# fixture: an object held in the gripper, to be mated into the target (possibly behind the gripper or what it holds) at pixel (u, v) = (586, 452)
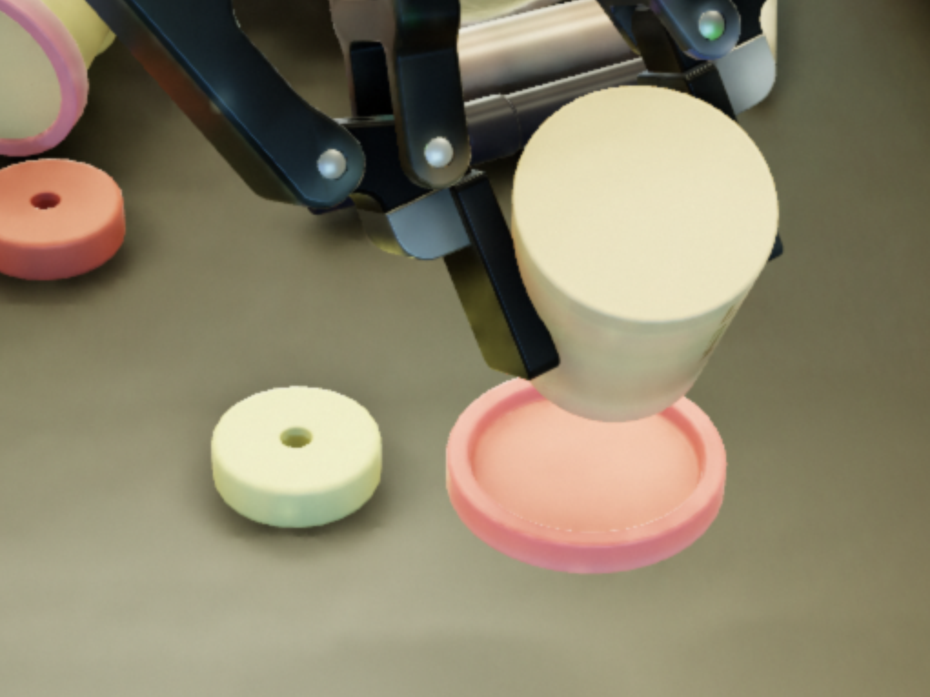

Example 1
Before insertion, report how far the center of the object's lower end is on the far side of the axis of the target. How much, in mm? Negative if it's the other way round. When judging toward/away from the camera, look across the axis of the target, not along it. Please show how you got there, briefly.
Leading end at (608, 332), target at (586, 452)
Gap along the axis ≈ 28.1 mm
Pushed straight in, it lands at (602, 447)
Its miss has a component of 5.4 px farther from the camera
Scale that way ≈ 3.3 px/mm
Offset = 5.4 / 3.3 = 1.6 mm
Final answer: 1.6
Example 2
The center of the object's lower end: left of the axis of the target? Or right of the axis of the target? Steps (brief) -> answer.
Leading end at (608, 332), target at (586, 452)
Gap along the axis ≈ 28.1 mm
Pushed straight in, it lands at (602, 447)
Its miss has a component of 16.2 px right
Scale that way ≈ 5.17 px/mm
Offset = 16.2 / 5.17 = 3.1 mm
Final answer: right
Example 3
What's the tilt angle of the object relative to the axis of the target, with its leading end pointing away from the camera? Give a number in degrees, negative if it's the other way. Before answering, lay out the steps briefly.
If it were straight, the object would be seen about 53° from end-on
It's seen about 27° from end-on
Its rear end leans 53 - 27 = 26° closer to the camera, so its leading end points farther from the camera
Final answer: 26
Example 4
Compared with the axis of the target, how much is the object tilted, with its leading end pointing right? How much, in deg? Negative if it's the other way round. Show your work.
Leading end at (608, 332)
50 mm back along its center line: (644, 207)
If it were straight, that would be at (620, 107)
The difference has a component of 28.2 px right
At about 5.74 px/mm, that's 28.2 / 5.74 = 4.9 mm
Its rear end leans asin(4.9 / 50) = 6° that way, so its leading end points left
Final answer: -6
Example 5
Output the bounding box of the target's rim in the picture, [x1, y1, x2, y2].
[469, 378, 703, 530]
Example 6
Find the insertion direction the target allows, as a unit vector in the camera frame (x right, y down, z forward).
[-0.03, 0.76, 0.65]
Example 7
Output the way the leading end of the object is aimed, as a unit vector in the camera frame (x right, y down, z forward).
[-0.11, 0.38, 0.92]
